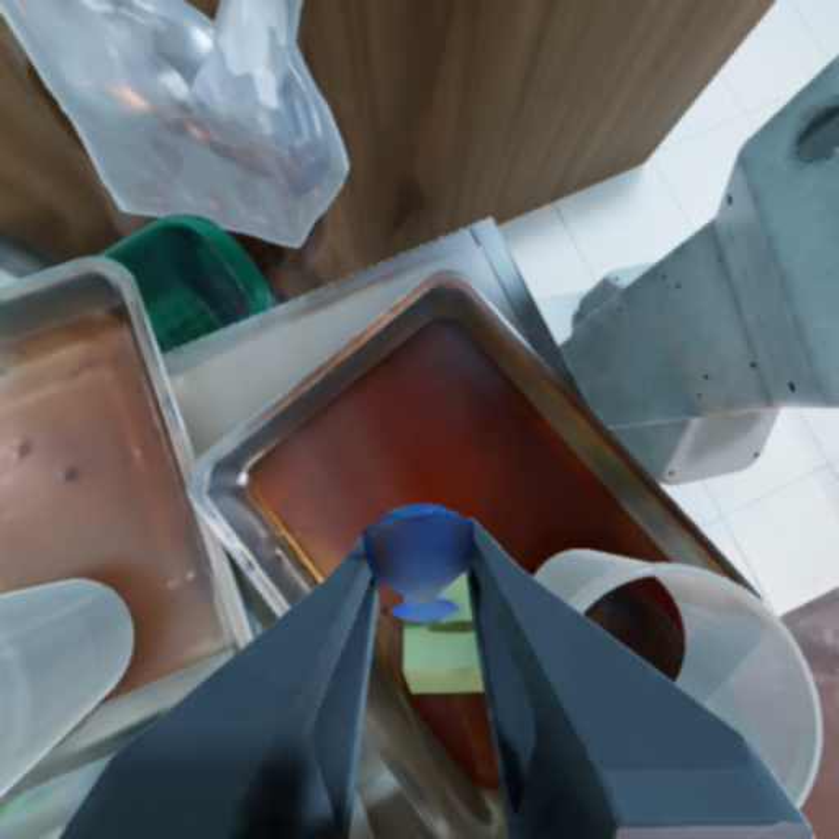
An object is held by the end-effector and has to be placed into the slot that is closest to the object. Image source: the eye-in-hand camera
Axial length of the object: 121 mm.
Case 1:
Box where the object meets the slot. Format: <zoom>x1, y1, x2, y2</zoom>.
<zoom>310, 430, 560, 680</zoom>
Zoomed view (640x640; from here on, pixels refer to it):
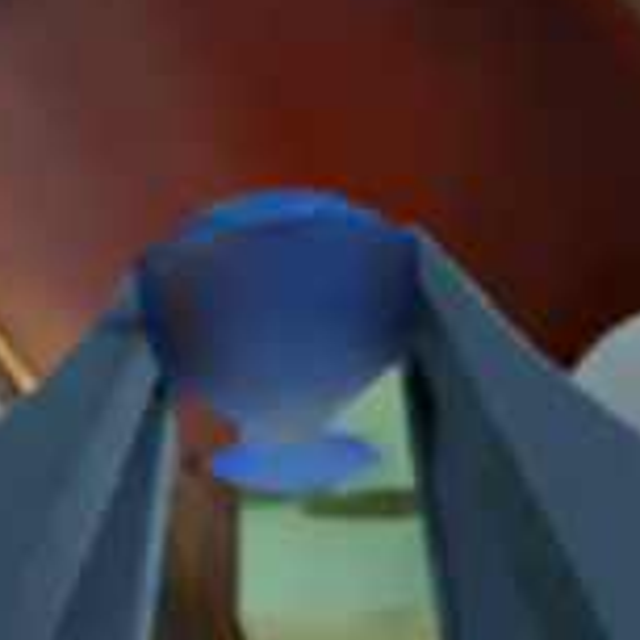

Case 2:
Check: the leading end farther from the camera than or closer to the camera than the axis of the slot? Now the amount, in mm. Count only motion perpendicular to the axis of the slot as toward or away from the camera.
Farther, 2.5 mm

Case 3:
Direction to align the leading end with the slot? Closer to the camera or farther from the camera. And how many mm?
Closer, 2.5 mm

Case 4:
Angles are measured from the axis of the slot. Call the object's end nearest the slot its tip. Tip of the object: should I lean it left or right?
Right.

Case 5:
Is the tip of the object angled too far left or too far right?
Too far left

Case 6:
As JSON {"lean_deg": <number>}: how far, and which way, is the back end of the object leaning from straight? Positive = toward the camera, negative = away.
{"lean_deg": 9}

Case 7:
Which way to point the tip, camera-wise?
Toward the camera.

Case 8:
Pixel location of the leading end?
[298, 483]

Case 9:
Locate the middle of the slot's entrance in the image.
[386, 504]

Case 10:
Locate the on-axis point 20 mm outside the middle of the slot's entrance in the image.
[388, 467]

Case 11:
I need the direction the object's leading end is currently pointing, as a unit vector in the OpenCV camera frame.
[0.03, 0.66, 0.75]

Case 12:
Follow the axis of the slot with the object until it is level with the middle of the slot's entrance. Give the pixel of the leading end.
[300, 492]

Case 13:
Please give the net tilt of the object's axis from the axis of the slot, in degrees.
9 degrees
